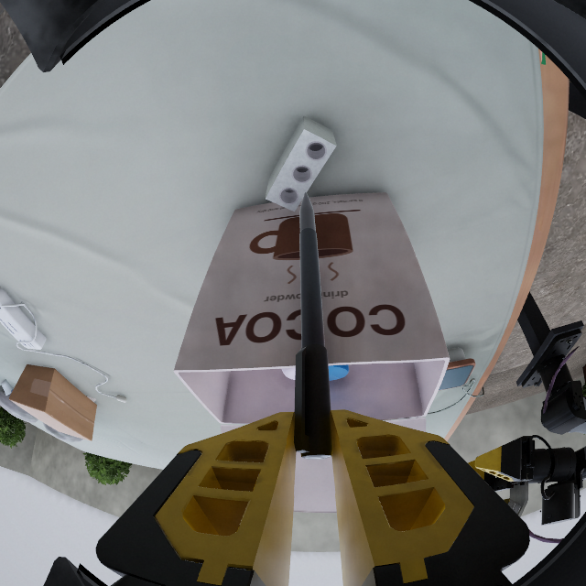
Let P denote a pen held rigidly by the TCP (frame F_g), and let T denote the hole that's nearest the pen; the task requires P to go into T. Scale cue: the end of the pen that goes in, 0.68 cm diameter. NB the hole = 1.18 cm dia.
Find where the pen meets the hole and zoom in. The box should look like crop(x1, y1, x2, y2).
crop(270, 130, 370, 230)
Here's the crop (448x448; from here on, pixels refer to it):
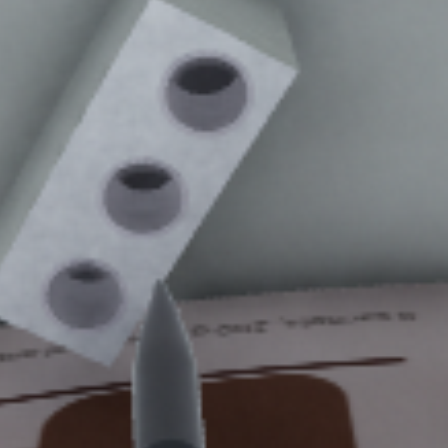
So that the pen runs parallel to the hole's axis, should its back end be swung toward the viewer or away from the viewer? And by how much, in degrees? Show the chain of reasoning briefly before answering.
If it were straight, the pen would be seen about 28° from end-on
It's seen about 31° from end-on
Its back end leans 31 - 28 = 3° away from the viewer, so its leading end points toward the viewer
Final answer: Toward, 3 degrees
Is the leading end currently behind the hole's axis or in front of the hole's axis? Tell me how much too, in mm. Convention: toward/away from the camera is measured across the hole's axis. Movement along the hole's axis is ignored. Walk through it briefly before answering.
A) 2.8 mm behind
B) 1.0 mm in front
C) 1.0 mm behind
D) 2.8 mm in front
Leading end at (159, 280), hole at (142, 198)
Gap along the axis ≈ 21.7 mm
Pushed straight in, it lands at (159, 215)
Its miss has a component of 16.4 px away from the viewer
Scale that way ≈ 5.89 px/mm
Offset = 16.4 / 5.89 = 2.8 mm
Final answer: A
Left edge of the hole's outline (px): (103, 198)
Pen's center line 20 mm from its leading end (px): (163, 361)
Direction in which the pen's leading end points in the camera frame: [0.01, -0.77, 0.64]
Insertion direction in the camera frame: [0.03, -0.73, 0.68]
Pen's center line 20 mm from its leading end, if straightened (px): (159, 352)
